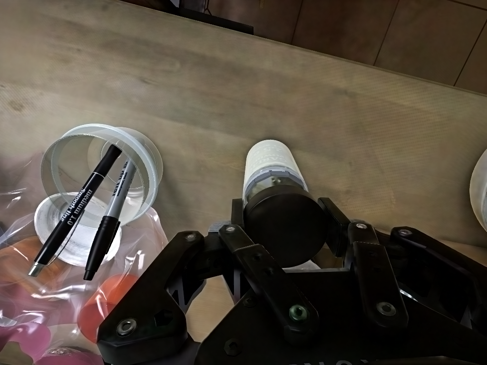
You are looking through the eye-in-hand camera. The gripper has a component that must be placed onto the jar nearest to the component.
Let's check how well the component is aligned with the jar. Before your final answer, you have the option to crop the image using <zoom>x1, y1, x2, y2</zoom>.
<zoom>200, 170, 340, 310</zoom>
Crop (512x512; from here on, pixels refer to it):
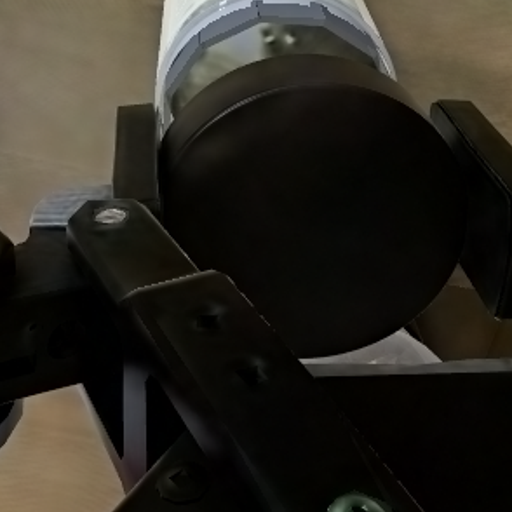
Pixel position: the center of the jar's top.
(281,129)
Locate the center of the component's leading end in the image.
(298,189)
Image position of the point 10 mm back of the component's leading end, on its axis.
(309,219)
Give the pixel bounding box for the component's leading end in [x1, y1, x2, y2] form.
[149, 53, 445, 312]
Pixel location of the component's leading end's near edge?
(266,54)
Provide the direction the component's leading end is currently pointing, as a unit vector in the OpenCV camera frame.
[-0.04, -0.34, 0.94]
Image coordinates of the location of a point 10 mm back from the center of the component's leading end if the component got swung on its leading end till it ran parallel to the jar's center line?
(305,220)
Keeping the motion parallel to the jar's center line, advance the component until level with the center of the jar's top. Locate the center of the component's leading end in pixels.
(288,149)
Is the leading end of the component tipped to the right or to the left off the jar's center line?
Left
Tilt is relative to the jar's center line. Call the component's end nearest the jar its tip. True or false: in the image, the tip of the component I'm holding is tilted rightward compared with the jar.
False
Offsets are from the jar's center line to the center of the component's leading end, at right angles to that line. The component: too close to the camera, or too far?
Too far
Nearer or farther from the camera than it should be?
farther
